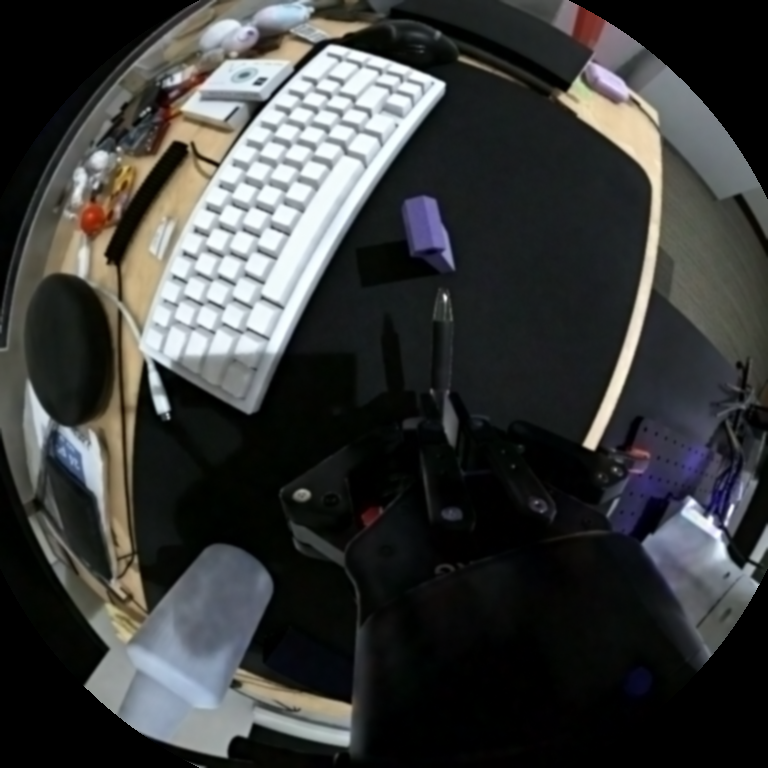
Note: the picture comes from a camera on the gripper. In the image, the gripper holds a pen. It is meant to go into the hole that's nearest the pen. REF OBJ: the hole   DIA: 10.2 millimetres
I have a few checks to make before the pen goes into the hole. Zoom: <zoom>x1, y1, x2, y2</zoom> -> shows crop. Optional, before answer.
<zoom>390, 210, 540, 360</zoom>
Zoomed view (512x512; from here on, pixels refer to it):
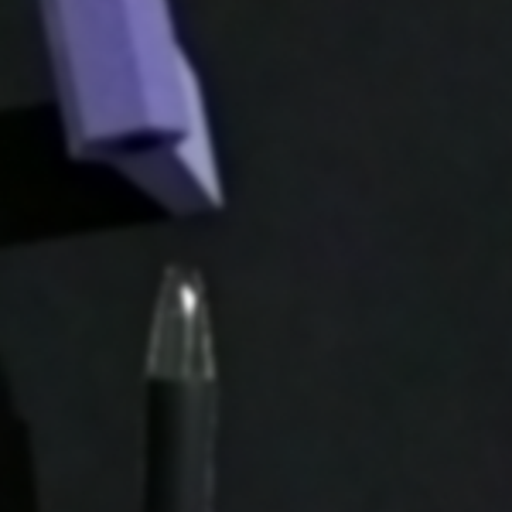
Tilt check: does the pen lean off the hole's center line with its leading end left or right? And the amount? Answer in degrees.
10 degrees right
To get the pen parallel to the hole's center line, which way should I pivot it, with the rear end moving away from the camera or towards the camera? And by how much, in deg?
11 degrees towards
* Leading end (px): (182, 264)
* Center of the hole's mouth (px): (131, 145)
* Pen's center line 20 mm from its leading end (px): (180, 393)
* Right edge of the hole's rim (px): (164, 140)
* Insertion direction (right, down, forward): [-0.16, -0.98, -0.14]
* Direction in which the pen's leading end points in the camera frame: [-0.02, -0.93, -0.36]
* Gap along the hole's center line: 19.9 mm
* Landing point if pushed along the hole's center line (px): (159, 140)
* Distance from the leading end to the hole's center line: 4.4 mm
